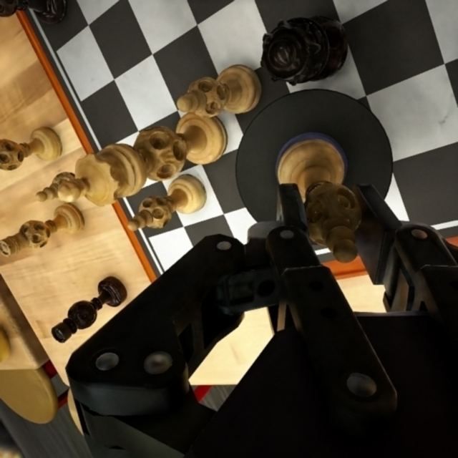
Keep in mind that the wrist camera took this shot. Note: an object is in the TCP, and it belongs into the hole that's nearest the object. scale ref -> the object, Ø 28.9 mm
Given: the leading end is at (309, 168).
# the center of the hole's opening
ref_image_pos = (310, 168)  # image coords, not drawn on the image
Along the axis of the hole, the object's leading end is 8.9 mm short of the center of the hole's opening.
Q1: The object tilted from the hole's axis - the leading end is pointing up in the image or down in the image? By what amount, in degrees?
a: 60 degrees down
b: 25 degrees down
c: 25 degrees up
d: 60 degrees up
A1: c
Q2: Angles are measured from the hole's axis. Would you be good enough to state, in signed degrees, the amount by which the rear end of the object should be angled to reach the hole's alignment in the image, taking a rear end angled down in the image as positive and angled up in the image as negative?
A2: -25°
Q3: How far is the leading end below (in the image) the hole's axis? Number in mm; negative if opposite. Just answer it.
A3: 0.6
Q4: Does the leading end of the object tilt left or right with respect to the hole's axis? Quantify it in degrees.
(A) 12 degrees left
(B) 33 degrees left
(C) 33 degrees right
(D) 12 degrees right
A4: A
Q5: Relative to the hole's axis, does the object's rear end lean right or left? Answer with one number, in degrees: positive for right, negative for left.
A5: 12
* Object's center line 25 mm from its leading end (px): (319, 193)
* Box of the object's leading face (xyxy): [277, 138, 341, 197]
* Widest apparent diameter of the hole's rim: 67 px
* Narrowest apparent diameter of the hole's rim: 64 px
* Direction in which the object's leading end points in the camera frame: [0.00, -0.52, 0.86]
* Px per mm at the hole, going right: 2.2
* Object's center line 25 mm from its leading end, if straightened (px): (306, 166)
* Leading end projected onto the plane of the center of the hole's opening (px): (310, 169)
